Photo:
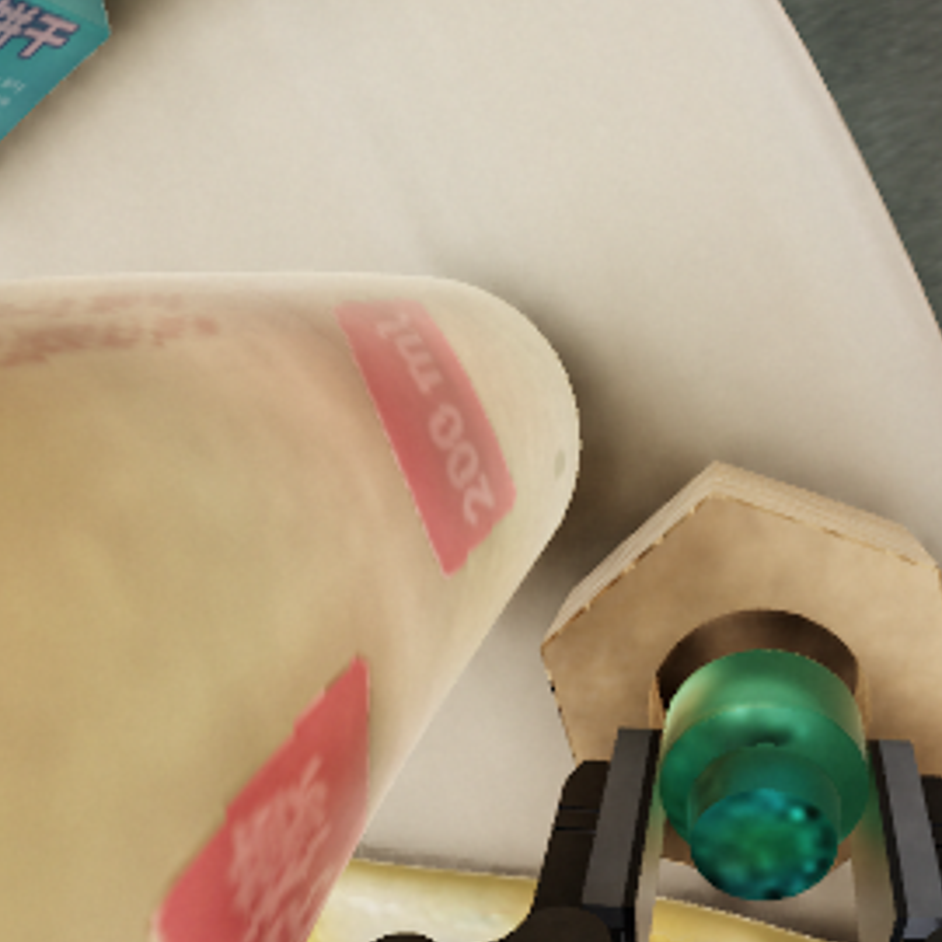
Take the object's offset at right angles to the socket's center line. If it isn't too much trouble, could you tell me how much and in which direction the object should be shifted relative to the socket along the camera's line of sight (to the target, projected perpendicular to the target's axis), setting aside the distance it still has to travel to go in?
1.9 mm toward the camera

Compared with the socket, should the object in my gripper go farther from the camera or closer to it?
It should go closer to the camera.

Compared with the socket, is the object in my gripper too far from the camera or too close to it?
It's too far from the camera.

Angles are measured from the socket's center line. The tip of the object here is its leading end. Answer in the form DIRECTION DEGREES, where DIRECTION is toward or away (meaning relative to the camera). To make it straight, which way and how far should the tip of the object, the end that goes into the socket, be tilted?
away 8

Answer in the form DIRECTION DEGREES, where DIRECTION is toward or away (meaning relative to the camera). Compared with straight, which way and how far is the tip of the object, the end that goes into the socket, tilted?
toward 8

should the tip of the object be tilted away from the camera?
yes

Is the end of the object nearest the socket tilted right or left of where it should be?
right

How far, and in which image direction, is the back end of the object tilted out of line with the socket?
3° to the left
